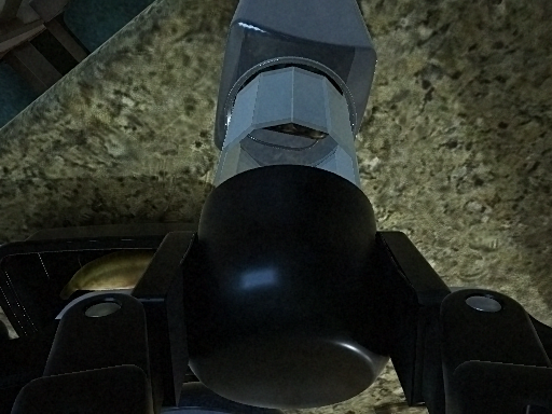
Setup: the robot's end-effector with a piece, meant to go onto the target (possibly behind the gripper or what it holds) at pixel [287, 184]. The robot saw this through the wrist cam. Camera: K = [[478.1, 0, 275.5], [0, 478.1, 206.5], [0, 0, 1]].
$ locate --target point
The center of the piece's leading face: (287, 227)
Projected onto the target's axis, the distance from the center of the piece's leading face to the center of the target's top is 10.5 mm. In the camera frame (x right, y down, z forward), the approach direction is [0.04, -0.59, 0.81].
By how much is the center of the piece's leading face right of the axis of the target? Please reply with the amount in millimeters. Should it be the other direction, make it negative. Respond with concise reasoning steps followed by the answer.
Leading end at (287, 227), target at (287, 184)
Gap along the axis ≈ 10.5 mm
Pushed straight on, it lands at (288, 204)
Its miss has a component of 0.9 px right
Scale that way ≈ 3.56 px/mm
Offset = 0.9 / 3.56 = 0.3 mm
Answer: 0.3
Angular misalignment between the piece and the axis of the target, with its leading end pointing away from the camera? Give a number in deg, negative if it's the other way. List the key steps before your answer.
If it were straight, the piece would be seen about 39° from end-on
It's seen about 51° from end-on
Its back end leans 51 - 39 = 12° away from the camera, so its leading end points toward the camera
Answer: -12
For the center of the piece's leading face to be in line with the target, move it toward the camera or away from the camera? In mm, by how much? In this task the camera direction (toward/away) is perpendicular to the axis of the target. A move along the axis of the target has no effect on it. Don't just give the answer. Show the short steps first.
Leading end at (287, 227), target at (287, 184)
Gap along the axis ≈ 10.5 mm
Pushed straight on, it lands at (288, 204)
Its miss has a component of 19.3 px away from the camera
Scale that way ≈ 2.92 px/mm
Offset = 19.3 / 2.92 = 6.6 mm
Answer: Toward, 6.6 mm
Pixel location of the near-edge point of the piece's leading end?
(289, 164)
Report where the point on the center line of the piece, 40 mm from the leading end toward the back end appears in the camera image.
(285, 374)
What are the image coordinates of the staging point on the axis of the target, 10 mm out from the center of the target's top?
(287, 206)
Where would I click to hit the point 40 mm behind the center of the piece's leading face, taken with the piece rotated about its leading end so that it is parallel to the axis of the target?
(283, 352)
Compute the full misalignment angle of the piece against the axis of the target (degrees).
12 deg
